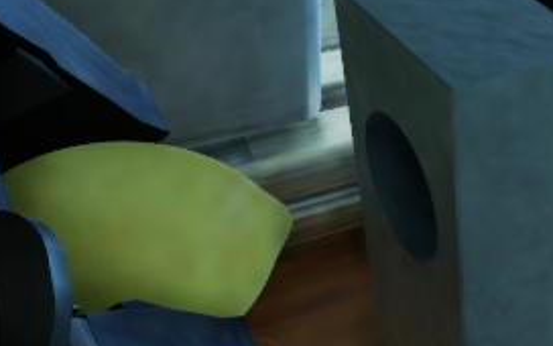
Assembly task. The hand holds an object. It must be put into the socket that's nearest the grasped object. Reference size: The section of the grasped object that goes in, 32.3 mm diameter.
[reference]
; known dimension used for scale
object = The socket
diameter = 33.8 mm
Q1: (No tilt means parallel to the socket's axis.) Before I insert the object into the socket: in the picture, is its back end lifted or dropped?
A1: Lifted

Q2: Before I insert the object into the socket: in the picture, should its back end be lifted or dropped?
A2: Dropped

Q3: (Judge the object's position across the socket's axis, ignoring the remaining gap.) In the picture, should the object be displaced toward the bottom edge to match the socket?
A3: Yes

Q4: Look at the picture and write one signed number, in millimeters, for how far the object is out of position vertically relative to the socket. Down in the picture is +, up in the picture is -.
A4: -1.7 mm

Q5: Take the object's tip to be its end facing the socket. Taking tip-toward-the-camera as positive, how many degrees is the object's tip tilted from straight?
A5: -11 degrees

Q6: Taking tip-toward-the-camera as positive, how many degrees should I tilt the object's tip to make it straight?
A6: 11 degrees
